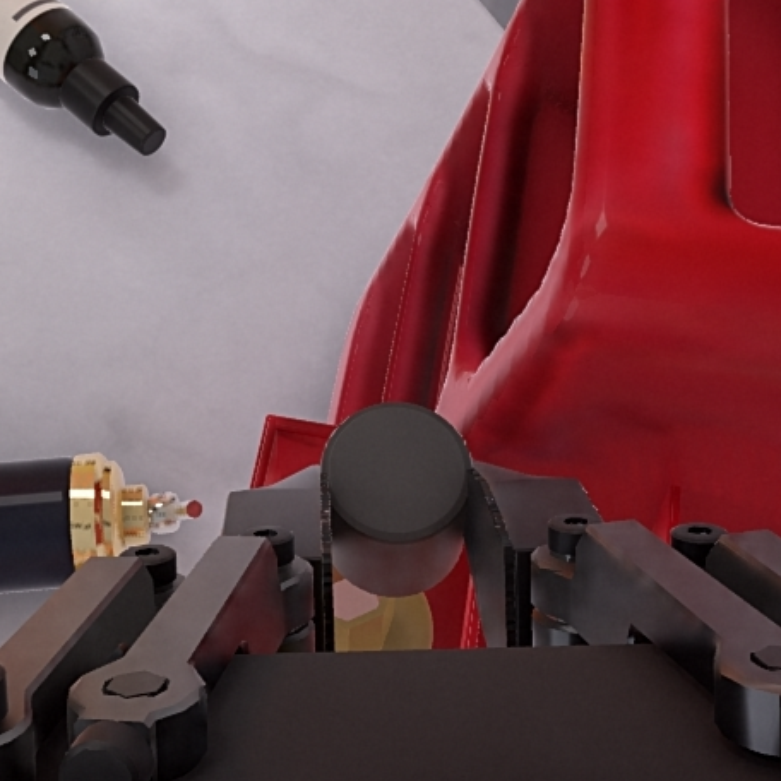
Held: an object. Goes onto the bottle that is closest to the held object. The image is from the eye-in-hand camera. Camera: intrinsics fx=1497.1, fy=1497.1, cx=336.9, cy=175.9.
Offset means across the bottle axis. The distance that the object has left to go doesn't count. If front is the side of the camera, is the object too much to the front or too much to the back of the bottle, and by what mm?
Too much to the front, 4 mm.

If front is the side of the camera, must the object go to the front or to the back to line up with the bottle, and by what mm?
To the back, 4 mm.

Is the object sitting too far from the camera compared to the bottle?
No

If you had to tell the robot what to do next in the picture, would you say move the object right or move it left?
I'd say move it left.
